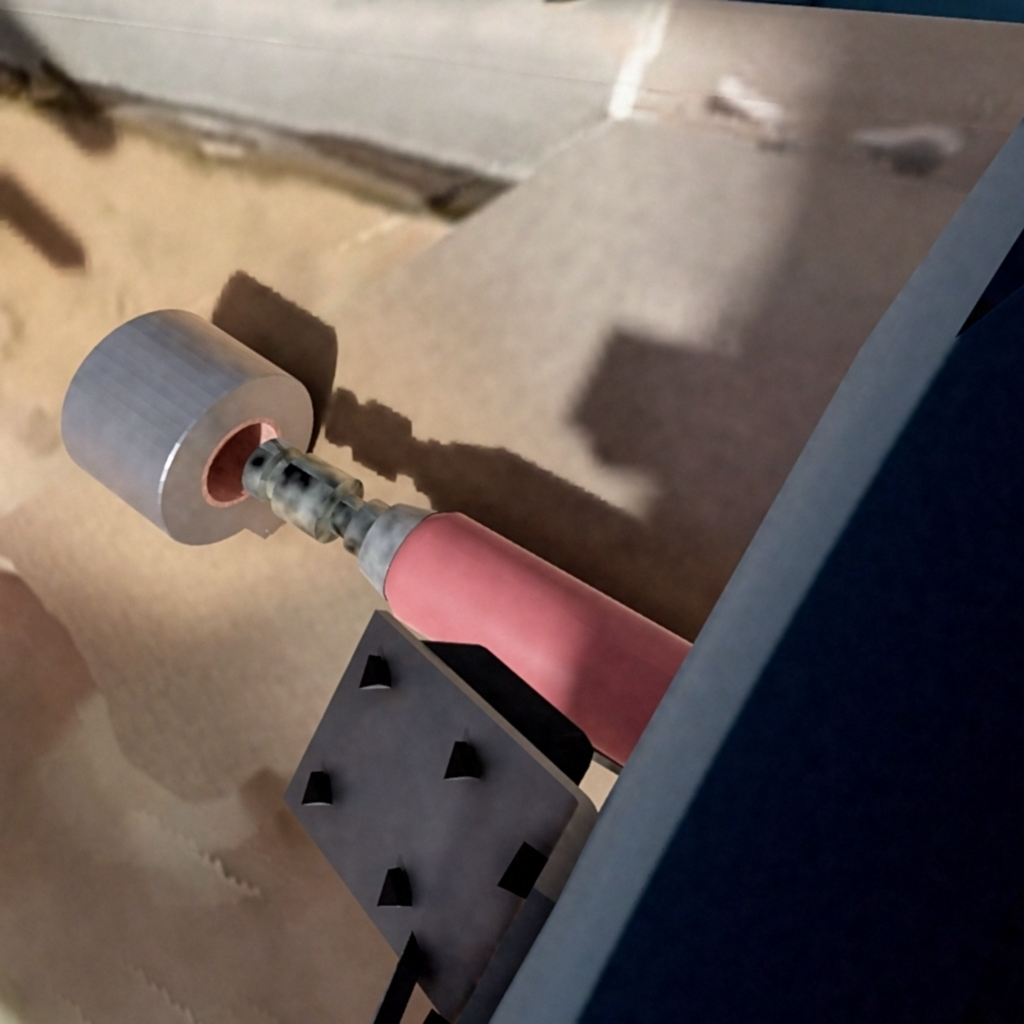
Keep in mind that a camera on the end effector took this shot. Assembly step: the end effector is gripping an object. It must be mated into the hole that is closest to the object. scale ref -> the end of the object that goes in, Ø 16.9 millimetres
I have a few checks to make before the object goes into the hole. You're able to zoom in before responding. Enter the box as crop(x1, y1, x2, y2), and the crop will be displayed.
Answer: crop(160, 280, 470, 590)
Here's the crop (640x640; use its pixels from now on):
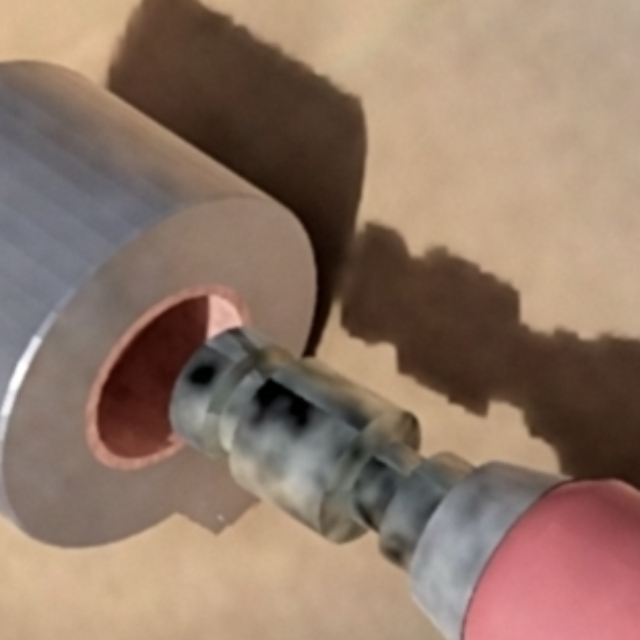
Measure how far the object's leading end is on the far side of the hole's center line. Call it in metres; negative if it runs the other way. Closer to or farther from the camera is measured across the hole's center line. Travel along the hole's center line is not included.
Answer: -0.0043
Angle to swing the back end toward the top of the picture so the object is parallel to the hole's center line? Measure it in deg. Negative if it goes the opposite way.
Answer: -3
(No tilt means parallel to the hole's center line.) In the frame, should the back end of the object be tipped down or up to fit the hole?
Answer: down
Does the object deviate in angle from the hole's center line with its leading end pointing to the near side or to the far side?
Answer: Far side
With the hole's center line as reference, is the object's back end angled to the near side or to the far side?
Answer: Near side
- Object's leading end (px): (212, 380)
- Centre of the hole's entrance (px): (172, 378)
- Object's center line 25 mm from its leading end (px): (378, 481)
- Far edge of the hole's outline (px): (214, 407)
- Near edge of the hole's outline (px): (125, 345)
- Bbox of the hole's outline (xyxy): [95, 295, 242, 458]
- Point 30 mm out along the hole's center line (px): (359, 511)
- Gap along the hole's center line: 0.0072 m
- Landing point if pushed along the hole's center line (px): (167, 349)
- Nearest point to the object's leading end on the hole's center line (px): (215, 409)
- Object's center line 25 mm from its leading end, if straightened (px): (373, 494)
